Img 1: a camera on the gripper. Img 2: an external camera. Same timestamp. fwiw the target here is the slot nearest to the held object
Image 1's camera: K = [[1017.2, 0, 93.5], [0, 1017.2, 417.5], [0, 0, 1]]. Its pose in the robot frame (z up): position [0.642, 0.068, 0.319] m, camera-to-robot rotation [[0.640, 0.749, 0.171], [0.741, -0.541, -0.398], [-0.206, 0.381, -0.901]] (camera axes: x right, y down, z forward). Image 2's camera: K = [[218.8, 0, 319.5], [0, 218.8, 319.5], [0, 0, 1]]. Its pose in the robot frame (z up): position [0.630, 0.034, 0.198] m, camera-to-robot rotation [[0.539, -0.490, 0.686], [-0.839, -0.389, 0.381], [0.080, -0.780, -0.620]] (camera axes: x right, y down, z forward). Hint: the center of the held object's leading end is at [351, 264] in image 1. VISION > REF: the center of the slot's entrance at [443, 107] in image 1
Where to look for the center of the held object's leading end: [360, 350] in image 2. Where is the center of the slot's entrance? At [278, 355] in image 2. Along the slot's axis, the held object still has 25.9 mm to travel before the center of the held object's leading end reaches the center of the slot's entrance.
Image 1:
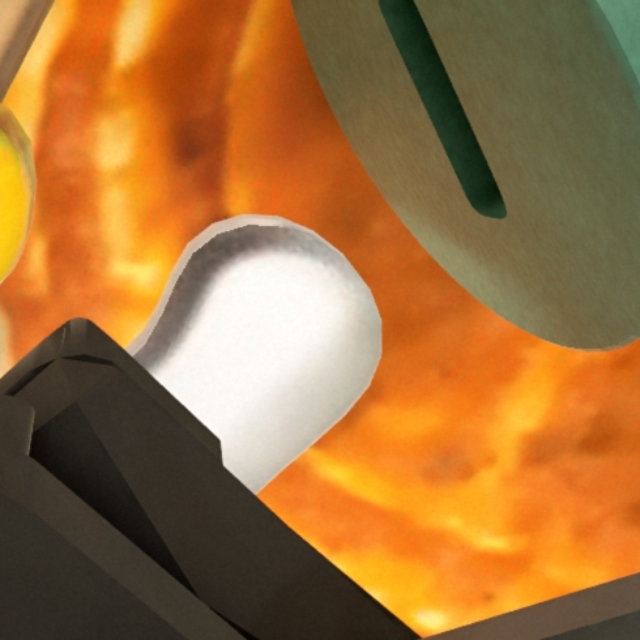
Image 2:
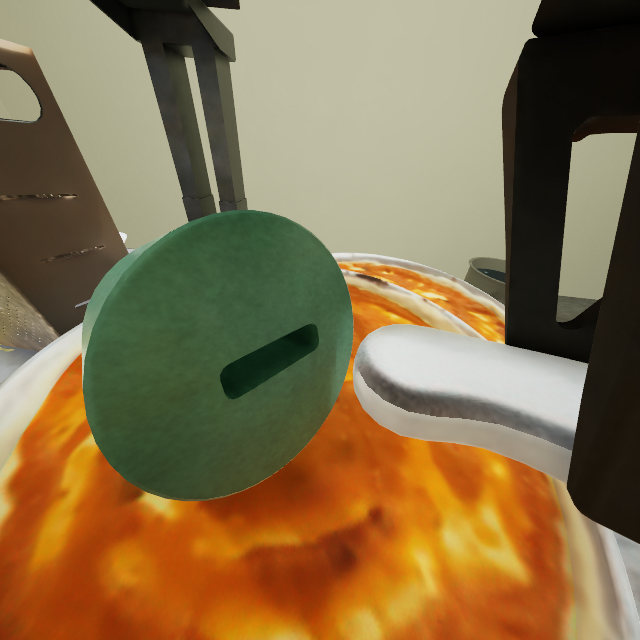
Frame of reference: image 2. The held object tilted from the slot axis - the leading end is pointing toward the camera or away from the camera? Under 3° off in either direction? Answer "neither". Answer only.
toward

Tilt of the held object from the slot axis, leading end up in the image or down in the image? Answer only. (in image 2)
up

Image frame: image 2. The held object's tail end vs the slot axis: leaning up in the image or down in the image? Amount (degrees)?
down, 2°

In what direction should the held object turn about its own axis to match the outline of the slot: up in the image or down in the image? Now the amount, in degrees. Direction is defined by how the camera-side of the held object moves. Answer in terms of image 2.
up, 1°

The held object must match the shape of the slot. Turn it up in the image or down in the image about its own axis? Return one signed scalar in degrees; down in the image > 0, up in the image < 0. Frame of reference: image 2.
-1

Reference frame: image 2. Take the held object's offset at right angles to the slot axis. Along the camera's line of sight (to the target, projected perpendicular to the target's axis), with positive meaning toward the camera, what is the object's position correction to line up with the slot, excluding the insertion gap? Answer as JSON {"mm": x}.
{"mm": 9.0}

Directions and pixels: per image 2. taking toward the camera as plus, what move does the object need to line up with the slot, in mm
+9.0 mm

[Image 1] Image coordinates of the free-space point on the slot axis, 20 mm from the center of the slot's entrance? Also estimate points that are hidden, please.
[340, 174]

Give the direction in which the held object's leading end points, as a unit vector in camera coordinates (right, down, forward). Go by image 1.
[0.74, -0.62, -0.26]

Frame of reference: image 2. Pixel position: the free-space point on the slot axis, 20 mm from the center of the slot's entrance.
[319, 371]

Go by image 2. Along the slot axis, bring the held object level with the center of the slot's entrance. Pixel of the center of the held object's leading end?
[304, 335]

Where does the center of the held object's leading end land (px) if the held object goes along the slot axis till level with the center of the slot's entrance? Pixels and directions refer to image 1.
[483, 179]

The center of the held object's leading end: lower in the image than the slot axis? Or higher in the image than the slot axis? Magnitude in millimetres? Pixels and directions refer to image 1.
lower, 13.5 mm

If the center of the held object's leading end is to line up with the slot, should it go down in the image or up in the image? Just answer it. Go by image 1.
up
